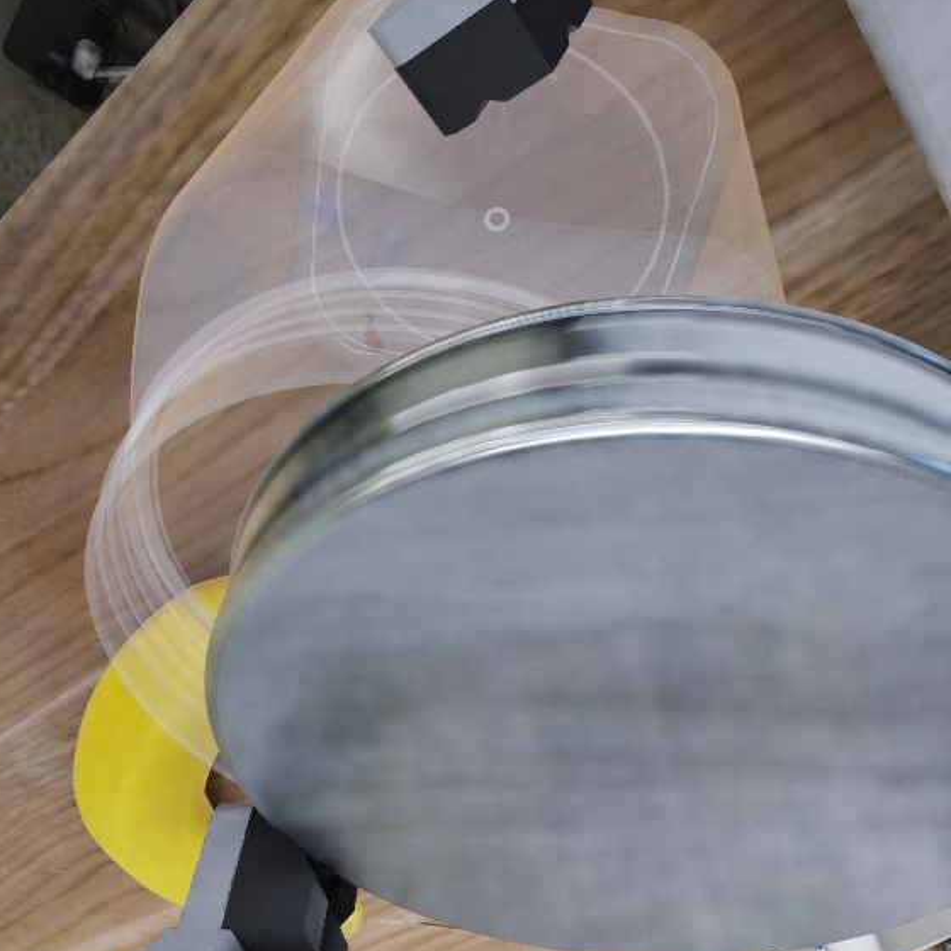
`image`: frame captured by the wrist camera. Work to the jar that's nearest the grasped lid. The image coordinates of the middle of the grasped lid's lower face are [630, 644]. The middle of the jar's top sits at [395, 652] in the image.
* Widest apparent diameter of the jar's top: 658 px
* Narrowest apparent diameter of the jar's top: 454 px
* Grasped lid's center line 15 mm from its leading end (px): [635, 768]
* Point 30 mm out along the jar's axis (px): [342, 875]
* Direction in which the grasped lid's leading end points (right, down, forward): [0.12, -0.70, 0.71]
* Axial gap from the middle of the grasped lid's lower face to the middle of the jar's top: 6.2 mm
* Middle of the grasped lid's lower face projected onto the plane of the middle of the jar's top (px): [630, 603]
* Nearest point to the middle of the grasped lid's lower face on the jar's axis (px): [385, 691]

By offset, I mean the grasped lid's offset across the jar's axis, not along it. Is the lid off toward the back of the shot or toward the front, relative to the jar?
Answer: Toward the front

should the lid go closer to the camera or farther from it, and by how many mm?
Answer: farther from the camera, 12.5 mm

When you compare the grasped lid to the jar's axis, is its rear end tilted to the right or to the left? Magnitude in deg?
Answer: Right, 2.5 degrees

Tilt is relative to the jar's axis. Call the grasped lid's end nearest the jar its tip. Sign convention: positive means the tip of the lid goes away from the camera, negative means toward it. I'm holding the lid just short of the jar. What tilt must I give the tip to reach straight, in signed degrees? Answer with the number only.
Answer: 4.7

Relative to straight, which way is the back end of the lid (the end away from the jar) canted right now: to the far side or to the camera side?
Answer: Far side
